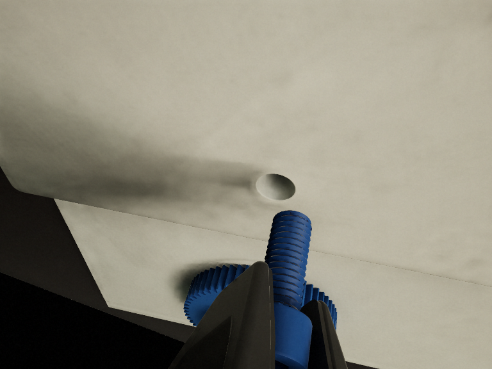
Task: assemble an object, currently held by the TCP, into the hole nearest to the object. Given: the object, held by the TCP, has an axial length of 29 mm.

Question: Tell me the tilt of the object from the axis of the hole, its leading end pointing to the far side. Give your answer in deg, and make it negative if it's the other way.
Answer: -2

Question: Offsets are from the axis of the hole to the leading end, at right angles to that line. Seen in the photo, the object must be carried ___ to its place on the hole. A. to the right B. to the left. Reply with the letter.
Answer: B

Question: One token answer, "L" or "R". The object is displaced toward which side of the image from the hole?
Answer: R

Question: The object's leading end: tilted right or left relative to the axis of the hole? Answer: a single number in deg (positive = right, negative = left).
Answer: 0

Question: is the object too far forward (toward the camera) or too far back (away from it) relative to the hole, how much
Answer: too far forward, 3 mm

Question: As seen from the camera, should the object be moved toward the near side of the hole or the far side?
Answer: far

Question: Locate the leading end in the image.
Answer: [292, 222]

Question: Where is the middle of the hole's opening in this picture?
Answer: [275, 187]

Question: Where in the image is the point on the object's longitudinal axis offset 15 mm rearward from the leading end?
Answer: [281, 288]

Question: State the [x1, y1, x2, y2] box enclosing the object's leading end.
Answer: [272, 210, 312, 233]

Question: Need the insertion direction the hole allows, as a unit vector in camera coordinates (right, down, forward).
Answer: [0.21, -0.74, 0.64]

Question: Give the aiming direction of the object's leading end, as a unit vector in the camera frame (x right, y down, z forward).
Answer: [0.21, -0.76, 0.62]

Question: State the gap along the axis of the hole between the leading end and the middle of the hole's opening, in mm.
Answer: 11

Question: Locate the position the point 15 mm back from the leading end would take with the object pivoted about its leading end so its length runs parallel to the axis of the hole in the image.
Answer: [281, 287]

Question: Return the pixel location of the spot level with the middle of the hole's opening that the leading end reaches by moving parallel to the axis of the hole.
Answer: [299, 183]
